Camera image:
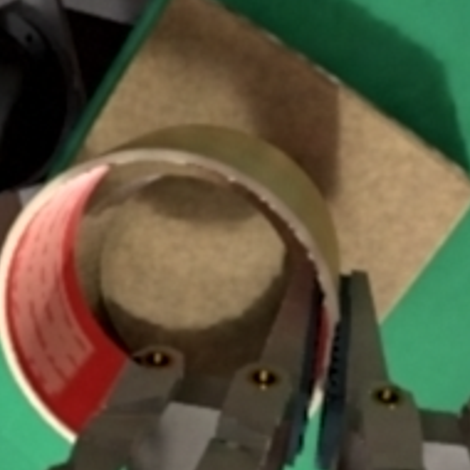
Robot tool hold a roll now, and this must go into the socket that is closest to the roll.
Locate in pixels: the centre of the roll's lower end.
[198, 264]

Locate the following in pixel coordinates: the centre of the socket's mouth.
[174, 300]

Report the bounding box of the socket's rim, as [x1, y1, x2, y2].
[64, 175, 298, 417]

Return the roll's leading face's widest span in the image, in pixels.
278

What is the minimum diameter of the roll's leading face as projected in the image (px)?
260

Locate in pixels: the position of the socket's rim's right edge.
[299, 312]

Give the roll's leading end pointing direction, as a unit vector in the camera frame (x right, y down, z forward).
[0.25, -0.22, 0.94]

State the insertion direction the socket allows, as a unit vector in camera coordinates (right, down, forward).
[0.38, -0.12, 0.92]

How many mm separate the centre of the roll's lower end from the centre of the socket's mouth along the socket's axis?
24.3 mm

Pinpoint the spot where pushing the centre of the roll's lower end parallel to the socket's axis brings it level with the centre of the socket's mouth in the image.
[223, 249]

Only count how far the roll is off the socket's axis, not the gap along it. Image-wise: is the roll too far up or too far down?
Too far up

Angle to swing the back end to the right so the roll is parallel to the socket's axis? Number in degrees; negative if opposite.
-7.7

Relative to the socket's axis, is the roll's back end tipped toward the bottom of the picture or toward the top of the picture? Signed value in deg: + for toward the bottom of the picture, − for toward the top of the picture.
5.8

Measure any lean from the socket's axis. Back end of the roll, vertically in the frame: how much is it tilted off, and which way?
5.8°, down

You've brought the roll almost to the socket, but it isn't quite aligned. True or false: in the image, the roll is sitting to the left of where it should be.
False

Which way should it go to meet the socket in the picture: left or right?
Left

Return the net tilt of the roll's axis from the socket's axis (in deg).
9.6
